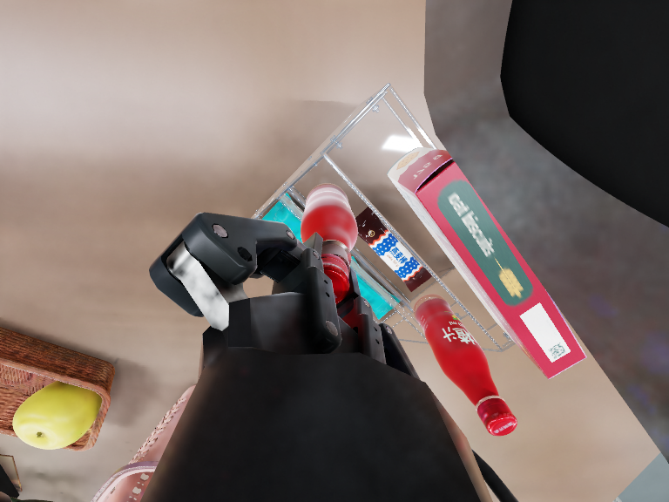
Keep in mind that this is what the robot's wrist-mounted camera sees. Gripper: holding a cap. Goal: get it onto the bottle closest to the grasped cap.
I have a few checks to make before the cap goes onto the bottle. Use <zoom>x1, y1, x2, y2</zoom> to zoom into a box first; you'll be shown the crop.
<zoom>260, 230, 360, 330</zoom>
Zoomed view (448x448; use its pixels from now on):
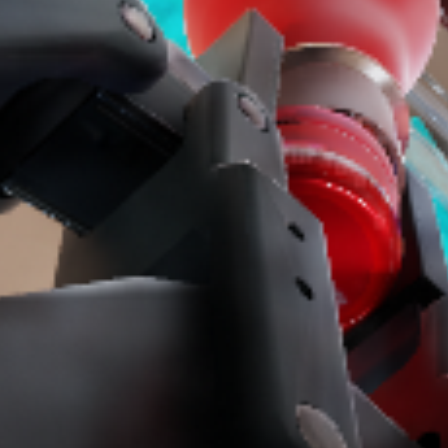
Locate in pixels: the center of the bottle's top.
[323, 181]
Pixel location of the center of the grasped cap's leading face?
[297, 192]
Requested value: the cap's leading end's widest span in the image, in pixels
197 px
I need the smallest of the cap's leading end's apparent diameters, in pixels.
174 px
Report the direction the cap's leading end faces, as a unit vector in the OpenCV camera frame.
[-0.01, -0.39, 0.92]
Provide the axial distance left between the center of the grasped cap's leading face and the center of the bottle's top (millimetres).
3 mm
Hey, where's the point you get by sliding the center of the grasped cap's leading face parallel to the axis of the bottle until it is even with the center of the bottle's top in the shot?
[297, 182]
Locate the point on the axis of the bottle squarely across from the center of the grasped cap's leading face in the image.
[324, 191]
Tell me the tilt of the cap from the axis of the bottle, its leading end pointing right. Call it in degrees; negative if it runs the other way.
2
